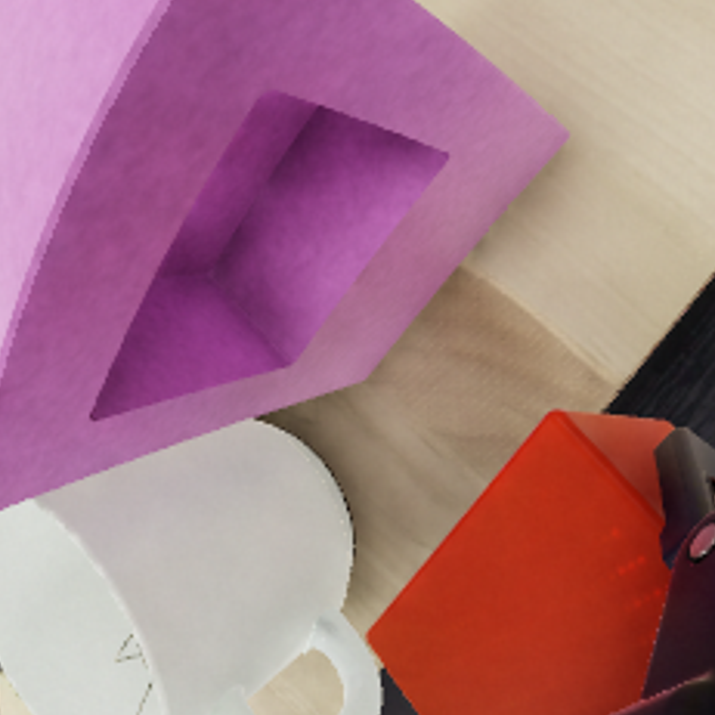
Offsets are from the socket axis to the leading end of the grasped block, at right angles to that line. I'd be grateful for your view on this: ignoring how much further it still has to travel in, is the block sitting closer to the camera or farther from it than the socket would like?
farther
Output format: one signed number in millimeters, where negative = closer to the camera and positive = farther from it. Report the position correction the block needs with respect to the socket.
-25
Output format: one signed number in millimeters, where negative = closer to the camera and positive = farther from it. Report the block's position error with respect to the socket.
25
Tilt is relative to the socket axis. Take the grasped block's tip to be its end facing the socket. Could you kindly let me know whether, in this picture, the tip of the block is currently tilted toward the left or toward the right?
The tip is tilted toward the right.
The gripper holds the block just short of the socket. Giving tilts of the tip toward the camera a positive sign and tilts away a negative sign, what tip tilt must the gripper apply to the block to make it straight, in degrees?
+19.5°
